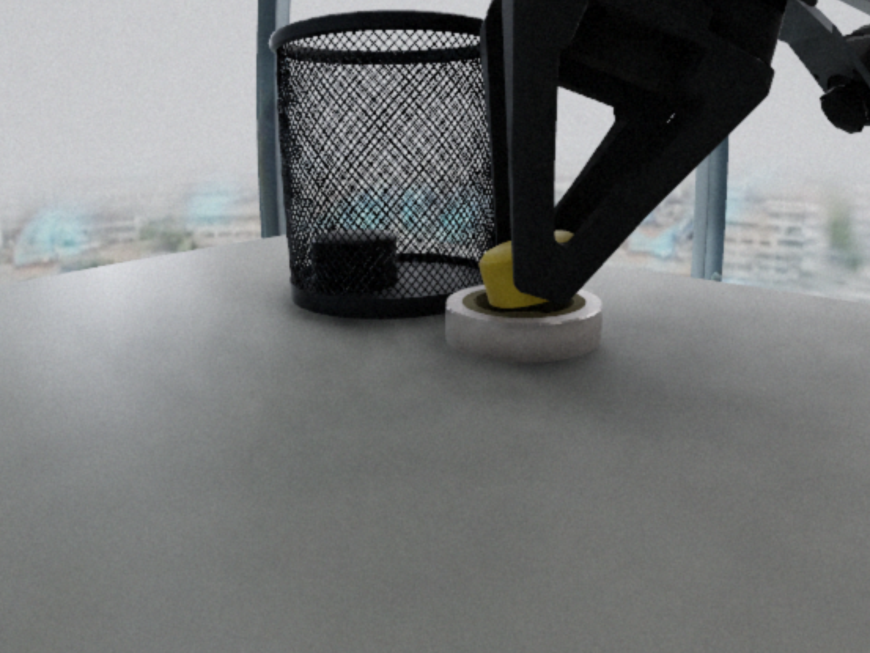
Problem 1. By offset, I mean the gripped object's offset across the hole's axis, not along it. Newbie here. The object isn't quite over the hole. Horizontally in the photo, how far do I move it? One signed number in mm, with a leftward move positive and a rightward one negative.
+4.2 mm
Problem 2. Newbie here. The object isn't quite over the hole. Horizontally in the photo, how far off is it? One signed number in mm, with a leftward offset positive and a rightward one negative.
-4.2 mm
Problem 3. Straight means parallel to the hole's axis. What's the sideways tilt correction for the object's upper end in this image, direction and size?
Right, 15°
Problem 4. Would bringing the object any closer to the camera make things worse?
Yes
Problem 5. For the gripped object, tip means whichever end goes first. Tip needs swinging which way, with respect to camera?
Toward the camera.
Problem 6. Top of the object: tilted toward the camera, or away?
Toward
